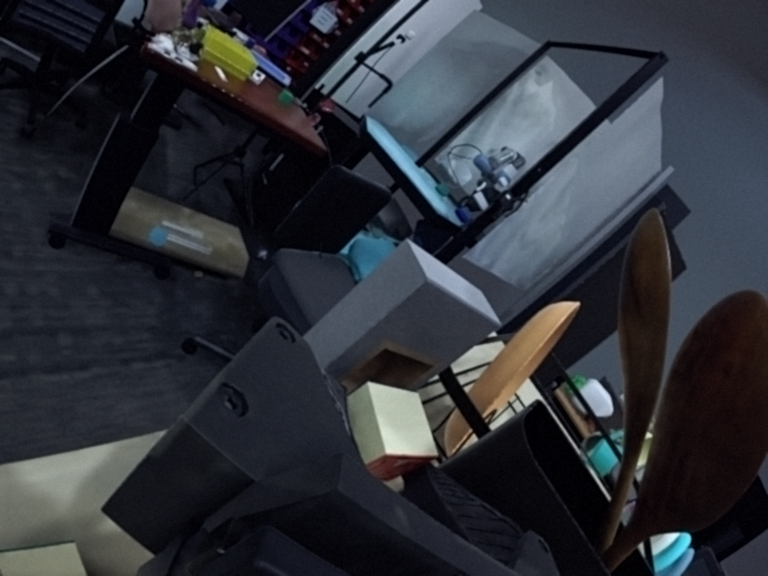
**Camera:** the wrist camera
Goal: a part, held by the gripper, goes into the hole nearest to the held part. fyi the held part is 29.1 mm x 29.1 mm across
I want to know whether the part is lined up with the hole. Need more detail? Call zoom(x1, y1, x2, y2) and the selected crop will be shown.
zoom(220, 296, 500, 576)
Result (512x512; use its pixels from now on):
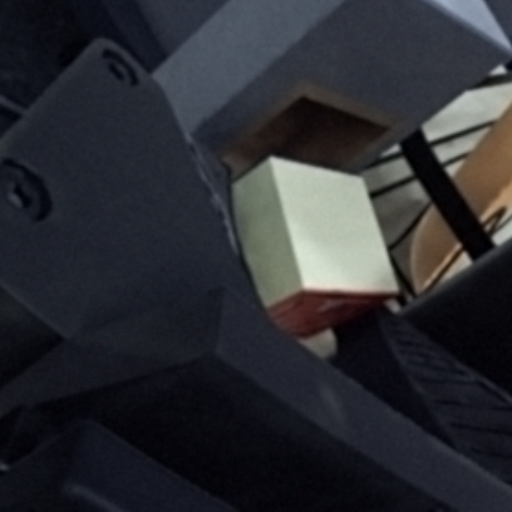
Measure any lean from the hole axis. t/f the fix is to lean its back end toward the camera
true
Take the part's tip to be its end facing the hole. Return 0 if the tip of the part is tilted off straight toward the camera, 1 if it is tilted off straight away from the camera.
0
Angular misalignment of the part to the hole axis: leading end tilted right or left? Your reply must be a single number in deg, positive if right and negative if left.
3
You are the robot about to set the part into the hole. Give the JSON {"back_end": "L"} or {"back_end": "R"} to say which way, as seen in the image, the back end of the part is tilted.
{"back_end": "L"}
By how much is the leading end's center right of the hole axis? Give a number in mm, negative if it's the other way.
-9
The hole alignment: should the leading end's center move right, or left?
right
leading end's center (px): (274, 194)
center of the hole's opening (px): (299, 152)
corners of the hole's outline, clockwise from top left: (202, 175), (301, 94), (392, 128), (297, 197)
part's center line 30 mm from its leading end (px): (306, 318)
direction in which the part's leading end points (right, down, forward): [-0.24, -0.73, 0.64]
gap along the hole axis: 9 mm
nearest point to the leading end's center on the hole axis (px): (310, 183)
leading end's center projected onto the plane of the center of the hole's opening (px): (263, 163)
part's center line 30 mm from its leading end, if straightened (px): (314, 315)
